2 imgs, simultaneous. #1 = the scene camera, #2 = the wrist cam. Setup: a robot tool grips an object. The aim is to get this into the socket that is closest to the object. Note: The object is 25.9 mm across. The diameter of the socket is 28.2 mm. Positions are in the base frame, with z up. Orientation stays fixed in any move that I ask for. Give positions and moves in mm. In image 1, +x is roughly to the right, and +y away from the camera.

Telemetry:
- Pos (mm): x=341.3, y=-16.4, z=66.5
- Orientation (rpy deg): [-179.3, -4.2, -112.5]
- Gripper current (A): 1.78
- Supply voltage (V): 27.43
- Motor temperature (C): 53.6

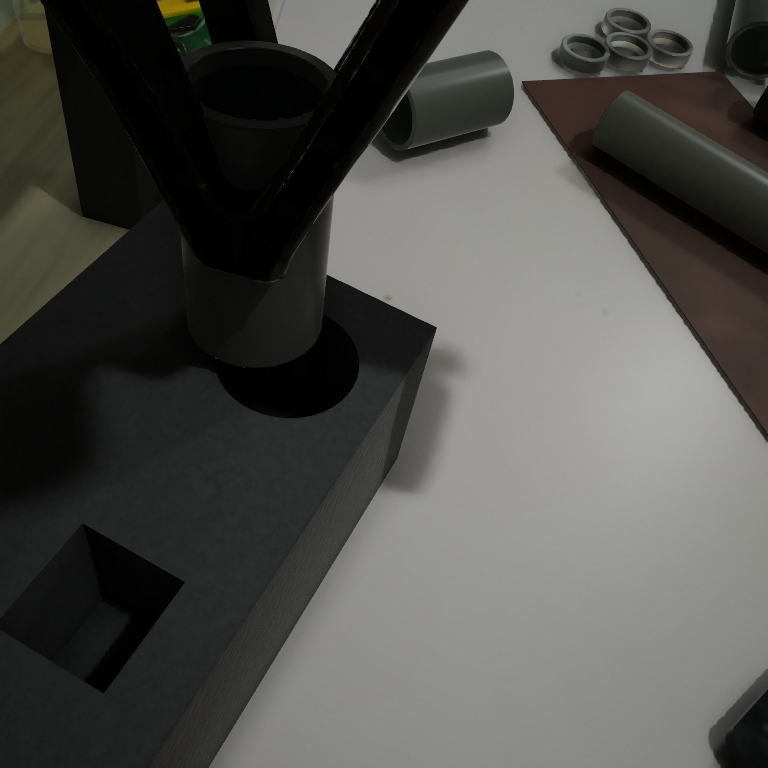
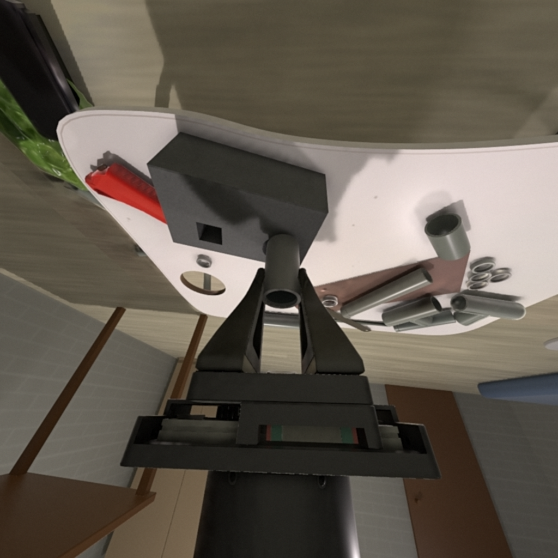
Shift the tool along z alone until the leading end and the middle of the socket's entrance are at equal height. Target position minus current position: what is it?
x=0.0, y=0.0, z=-3.5
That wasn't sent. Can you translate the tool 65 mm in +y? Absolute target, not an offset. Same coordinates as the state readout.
x=341.3, y=48.6, z=66.5
